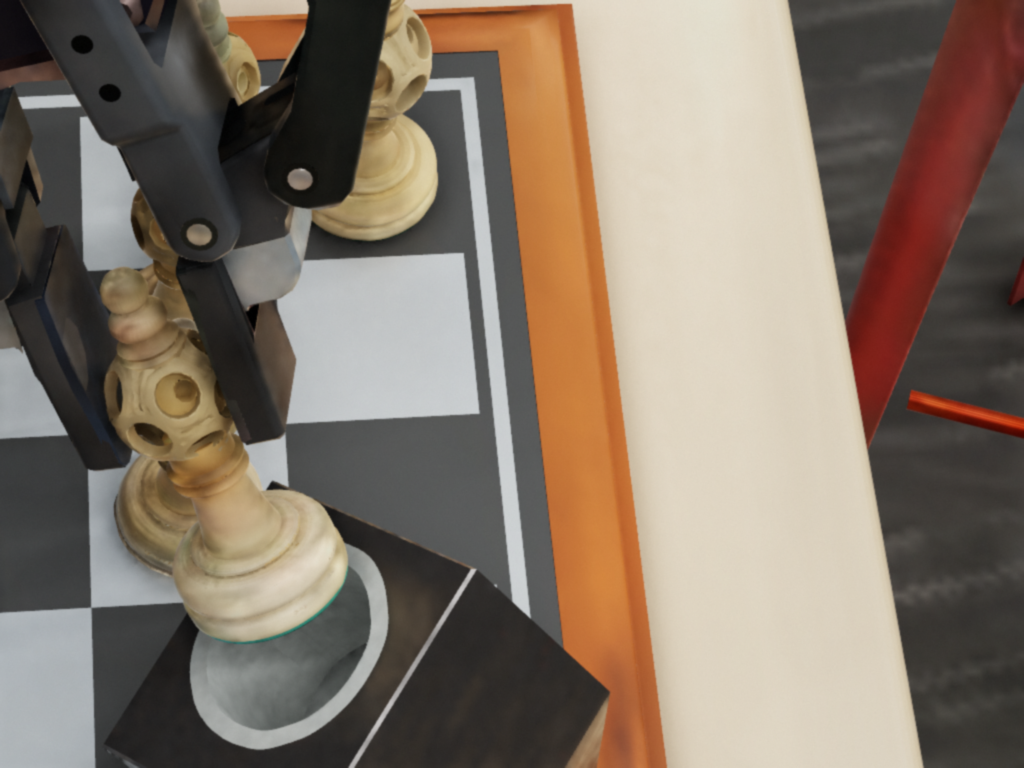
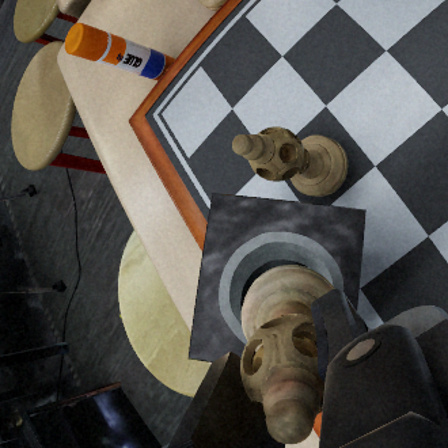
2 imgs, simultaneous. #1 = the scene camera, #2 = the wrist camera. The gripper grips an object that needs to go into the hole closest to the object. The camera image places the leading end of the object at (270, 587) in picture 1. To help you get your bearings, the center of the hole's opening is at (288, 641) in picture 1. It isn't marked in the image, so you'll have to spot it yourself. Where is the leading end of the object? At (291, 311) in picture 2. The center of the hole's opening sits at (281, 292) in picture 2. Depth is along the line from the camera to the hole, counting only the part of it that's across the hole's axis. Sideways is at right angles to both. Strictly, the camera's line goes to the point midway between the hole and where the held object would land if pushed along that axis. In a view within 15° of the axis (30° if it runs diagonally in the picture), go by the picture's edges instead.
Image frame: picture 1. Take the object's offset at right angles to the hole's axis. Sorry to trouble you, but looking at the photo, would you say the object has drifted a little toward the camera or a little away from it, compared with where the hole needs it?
away

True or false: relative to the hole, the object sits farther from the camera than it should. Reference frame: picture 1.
True

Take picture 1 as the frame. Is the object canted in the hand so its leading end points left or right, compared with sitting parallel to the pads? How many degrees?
right, 1°

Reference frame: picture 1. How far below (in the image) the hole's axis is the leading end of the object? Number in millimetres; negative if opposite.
-5.1

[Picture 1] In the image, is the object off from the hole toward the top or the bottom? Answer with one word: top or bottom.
top
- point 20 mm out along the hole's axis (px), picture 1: (223, 588)
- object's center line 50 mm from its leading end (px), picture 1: (165, 362)
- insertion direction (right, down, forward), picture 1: [0.49, 0.49, 0.72]
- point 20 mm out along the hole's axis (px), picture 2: (279, 284)
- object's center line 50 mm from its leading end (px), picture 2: (290, 384)
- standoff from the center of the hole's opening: 6.4 mm
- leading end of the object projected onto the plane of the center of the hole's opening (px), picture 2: (291, 312)
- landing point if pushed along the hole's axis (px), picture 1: (291, 604)

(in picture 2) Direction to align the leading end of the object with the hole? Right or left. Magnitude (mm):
left, 3.3 mm

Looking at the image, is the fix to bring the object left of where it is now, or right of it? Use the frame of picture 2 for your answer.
The fix is to bring it left.
